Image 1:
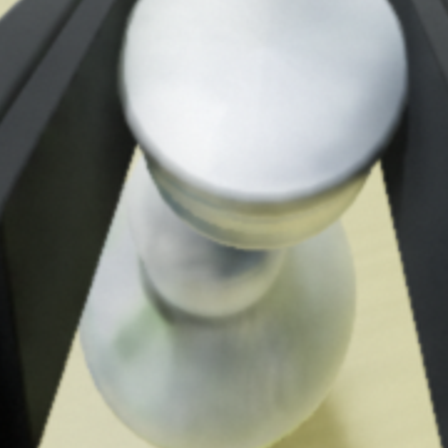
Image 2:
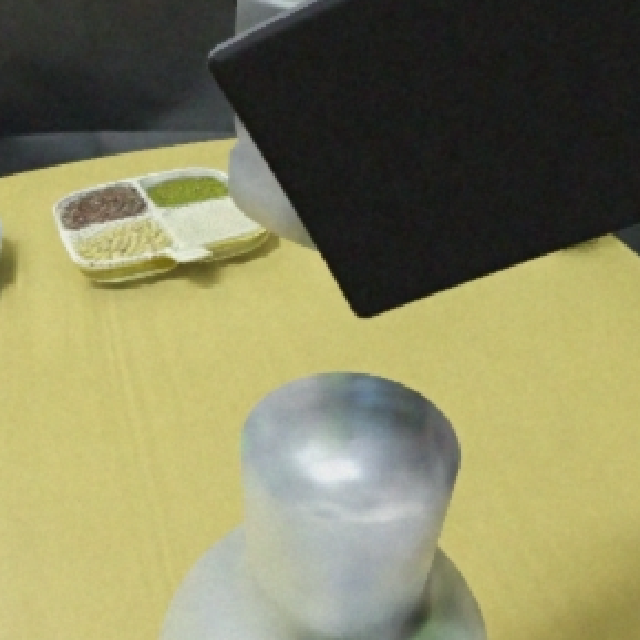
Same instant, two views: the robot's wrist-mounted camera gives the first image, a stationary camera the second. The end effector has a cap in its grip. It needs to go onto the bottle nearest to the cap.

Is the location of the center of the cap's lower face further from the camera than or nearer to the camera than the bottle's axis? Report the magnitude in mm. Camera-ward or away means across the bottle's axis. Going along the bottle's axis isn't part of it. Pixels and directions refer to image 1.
Nearer, 1 mm
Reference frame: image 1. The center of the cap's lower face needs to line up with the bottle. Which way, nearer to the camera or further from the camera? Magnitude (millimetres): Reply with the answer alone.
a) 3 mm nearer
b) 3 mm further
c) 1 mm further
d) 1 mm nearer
c
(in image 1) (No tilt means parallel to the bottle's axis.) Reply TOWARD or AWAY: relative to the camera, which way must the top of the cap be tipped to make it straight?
AWAY
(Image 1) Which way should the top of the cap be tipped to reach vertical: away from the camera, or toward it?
away
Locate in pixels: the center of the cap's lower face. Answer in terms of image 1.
(259, 126)
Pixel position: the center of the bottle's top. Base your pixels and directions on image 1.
(211, 194)
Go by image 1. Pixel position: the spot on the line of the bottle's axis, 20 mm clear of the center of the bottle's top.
(207, 145)
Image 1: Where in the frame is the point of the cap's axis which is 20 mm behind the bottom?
(264, 57)
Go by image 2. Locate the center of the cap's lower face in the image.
(365, 205)
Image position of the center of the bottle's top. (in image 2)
(351, 440)
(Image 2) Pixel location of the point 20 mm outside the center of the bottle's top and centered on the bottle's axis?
(365, 299)
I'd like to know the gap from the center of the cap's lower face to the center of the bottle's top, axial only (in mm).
28 mm
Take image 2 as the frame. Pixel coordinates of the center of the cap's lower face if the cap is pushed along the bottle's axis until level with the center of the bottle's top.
(349, 403)
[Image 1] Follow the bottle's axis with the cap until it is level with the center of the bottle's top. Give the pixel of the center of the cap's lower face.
(254, 198)
